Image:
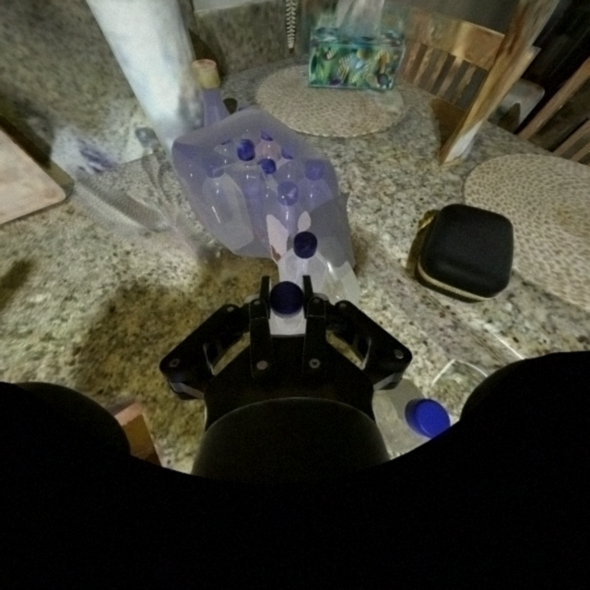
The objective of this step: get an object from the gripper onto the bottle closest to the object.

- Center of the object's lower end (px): (286, 303)
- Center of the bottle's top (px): (289, 312)
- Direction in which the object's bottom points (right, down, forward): [-0.02, 0.32, 0.95]
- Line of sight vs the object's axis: 16°
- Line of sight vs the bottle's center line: 21°

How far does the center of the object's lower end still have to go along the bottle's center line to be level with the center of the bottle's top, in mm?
Unclear from this far: about 19 to 41 mm. A closer look would help.
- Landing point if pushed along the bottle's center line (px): (287, 312)
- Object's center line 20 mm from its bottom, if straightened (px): (286, 293)
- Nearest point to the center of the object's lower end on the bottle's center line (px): (289, 302)

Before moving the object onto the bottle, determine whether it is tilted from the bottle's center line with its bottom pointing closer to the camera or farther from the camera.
Farther

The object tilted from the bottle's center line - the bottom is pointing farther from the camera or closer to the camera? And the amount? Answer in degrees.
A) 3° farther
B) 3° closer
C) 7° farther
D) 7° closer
C

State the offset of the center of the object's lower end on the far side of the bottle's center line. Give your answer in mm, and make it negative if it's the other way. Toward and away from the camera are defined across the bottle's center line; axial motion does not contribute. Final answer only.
-0.1

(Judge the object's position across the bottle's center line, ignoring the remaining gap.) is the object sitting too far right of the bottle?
no

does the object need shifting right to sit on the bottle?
yes
